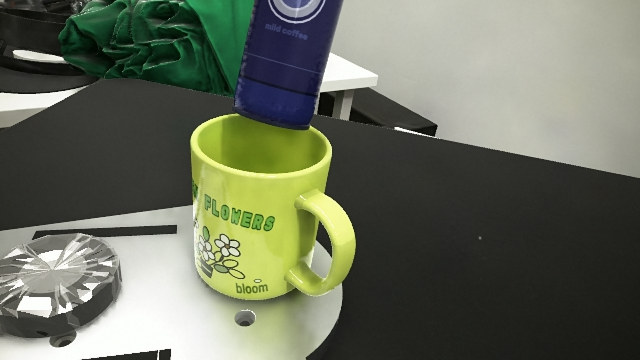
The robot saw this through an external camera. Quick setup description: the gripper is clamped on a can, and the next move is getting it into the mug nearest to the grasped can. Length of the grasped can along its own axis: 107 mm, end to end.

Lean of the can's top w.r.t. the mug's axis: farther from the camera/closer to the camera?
farther
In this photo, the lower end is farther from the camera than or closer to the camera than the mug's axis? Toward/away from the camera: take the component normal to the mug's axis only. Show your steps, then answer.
Lower end at [270, 118], mug at [263, 139]
Gap along the axis ≈ 8.6 mm
Pushed straight in, it lands at [269, 131]
Its miss has a component of 9.5 px farther from the camera
Scale that way ≈ 0.69 px/mm
Offset = 9.5 / 0.69 = 13.8 mm
Answer: farther
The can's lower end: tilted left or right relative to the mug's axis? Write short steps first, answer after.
Lower end at [270, 118]
50 mm back along its center line: [290, 37]
If it were straight, that would be at [277, 37]
The difference has a component of 13.1 px right
At about 1.72 px/mm, that's 13.1 / 1.72 = 7.6 mm
Its top leans asin(7.6 / 50) = 9° that way, so its lower end points left
Answer: left
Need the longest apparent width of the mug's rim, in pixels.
130
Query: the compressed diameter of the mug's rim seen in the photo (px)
58
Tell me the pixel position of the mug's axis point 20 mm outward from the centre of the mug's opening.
[265, 109]
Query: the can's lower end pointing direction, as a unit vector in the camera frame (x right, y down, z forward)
[-0.26, 0.93, 0.26]
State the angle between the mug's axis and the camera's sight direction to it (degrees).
64
